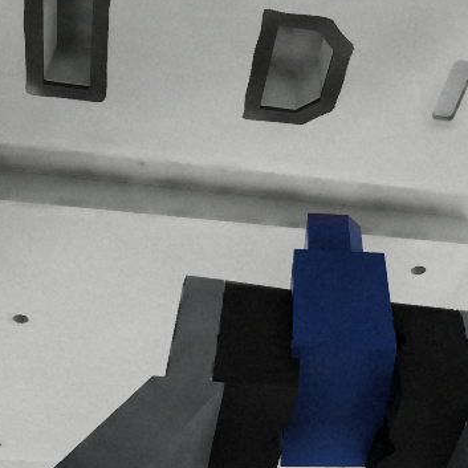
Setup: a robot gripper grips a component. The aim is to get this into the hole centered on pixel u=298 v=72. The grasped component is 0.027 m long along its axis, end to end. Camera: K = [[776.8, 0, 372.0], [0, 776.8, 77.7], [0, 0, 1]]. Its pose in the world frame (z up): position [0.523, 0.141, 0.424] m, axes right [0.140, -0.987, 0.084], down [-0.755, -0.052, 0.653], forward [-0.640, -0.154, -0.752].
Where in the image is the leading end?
[329, 258]

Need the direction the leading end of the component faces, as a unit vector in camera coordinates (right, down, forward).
[-0.08, -0.48, 0.87]

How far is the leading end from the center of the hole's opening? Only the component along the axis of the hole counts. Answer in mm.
29.1 mm

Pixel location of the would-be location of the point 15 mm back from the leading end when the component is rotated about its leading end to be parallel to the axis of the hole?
[334, 349]

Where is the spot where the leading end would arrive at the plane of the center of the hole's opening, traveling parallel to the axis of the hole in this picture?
[322, 123]

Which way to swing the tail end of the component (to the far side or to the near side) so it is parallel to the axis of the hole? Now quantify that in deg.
12 degrees to the far side

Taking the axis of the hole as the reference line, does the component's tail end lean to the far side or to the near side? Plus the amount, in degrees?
12 degrees to the near side

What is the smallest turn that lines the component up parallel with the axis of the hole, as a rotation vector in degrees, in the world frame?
[2, -12, 0]

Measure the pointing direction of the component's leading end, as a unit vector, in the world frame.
[-0.20, -0.03, -0.98]

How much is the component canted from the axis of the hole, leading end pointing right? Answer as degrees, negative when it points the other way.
+1

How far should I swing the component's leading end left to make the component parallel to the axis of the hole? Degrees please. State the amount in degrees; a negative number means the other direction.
+1

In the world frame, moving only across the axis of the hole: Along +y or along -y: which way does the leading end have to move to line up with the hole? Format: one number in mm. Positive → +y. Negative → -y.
+5.3

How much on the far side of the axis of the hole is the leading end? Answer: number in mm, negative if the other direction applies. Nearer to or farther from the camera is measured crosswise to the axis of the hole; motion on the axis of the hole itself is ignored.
+12.0

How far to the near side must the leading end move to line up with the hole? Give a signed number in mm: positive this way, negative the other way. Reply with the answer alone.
+12.0

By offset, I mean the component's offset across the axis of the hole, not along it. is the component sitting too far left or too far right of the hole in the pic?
too far right

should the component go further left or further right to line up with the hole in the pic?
further left
